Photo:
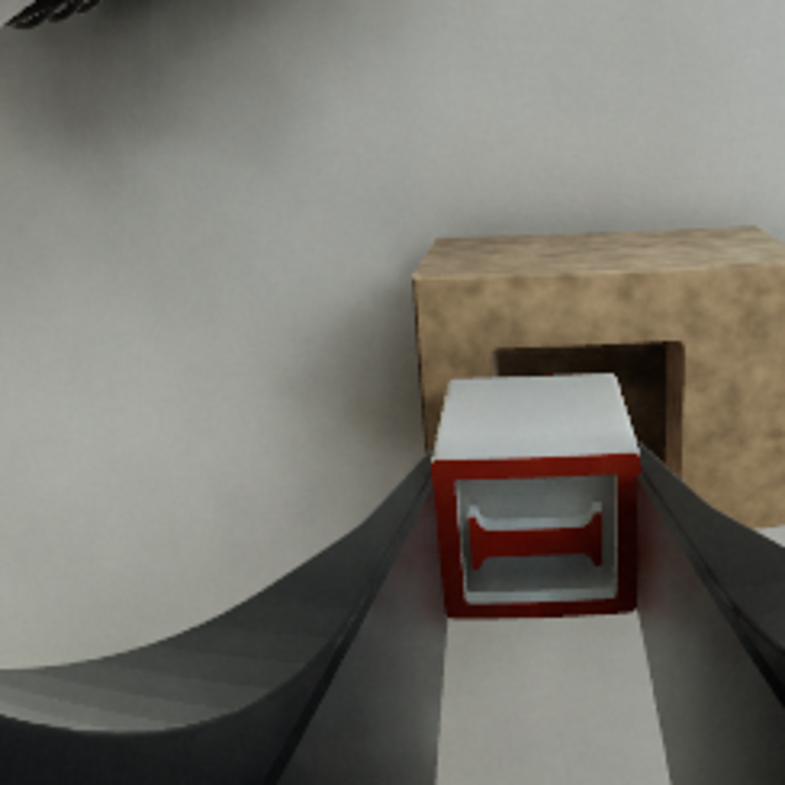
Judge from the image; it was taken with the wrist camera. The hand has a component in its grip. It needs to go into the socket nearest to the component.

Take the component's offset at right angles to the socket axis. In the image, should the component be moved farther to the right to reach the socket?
Yes
